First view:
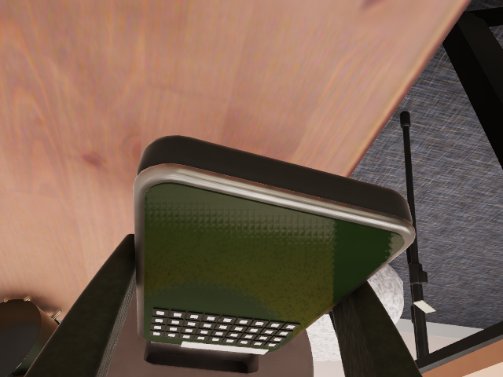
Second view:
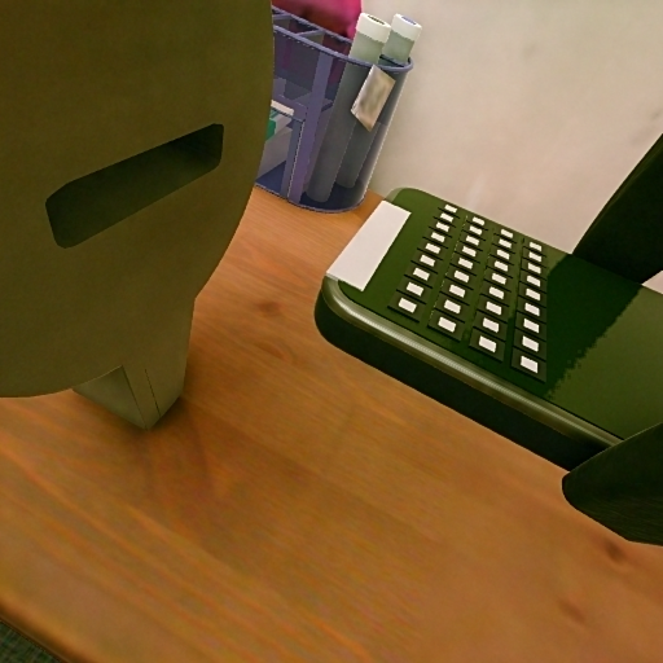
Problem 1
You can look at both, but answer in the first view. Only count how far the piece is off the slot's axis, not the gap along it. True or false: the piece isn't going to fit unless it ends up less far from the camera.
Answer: False

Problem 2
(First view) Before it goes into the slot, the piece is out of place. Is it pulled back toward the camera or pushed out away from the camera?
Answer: Pulled back

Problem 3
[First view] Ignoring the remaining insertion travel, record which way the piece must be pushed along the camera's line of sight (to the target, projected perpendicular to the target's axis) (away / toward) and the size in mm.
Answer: Away, 6.5 mm
